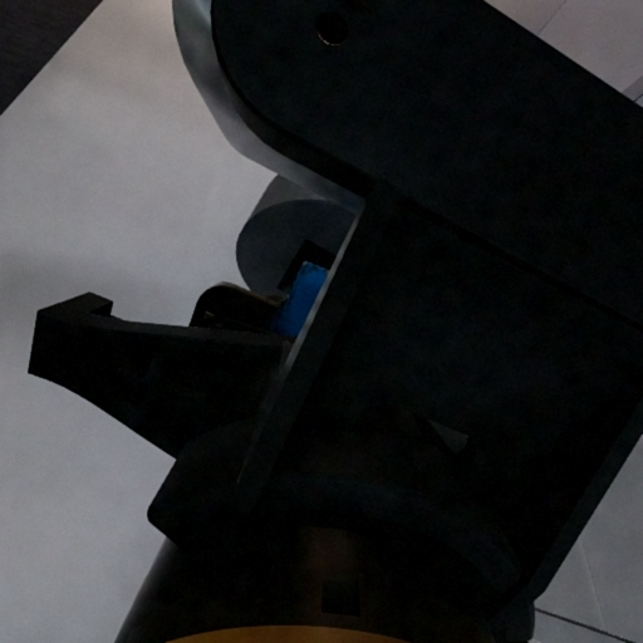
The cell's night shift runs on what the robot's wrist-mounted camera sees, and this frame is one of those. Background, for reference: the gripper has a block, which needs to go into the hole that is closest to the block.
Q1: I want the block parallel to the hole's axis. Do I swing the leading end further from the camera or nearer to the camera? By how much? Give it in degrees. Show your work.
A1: If it were straight, the block would be seen about 53° from end-on
It's seen about 57° from end-on
Its back end leans 57 - 53 = 4° further from the camera, so its leading end points nearer to the camera
So: Further, 4 degrees

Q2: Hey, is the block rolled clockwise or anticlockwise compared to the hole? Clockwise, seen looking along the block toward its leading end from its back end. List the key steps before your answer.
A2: Across its leading end, its midline runs from [293, 283] to [370, 316]
Matched to the hole, that would run from [294, 280] to [368, 318]
So it's rolled about 6° anticlockwise
So: Anticlockwise

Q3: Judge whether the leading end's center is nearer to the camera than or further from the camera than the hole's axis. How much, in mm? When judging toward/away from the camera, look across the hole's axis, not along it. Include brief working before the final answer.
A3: Leading end at [332, 300], hole at [327, 286]
Gap along the axis ≈ 9.7 mm
Pushed straight in, it lands at [336, 288]
Its miss has a component of 1.0 px nearer to the camera
Scale that way ≈ 1.04 px/mm
Offset = 1.0 / 1.04 = 1.0 mm
So: Nearer, 1.0 mm

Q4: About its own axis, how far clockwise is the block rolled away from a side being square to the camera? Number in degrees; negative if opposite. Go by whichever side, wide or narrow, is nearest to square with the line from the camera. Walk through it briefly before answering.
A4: Across its leading end, its midline runs from [293, 283] to [370, 316]
Square to the camera, that would run from [292, 287] to [373, 313]
So it's rolled about 10° clockwise
So: +10

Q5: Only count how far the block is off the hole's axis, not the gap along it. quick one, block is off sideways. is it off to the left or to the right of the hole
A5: to the right

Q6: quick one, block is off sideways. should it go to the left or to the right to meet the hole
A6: to the left

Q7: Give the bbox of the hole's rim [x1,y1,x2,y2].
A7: [276, 238, 388, 322]

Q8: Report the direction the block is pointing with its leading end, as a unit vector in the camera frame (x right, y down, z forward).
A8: [0.28, -0.83, 0.48]

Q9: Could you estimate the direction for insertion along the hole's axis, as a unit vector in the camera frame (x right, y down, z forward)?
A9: [0.25, -0.81, 0.54]

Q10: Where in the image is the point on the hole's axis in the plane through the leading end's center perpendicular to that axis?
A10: [323, 298]
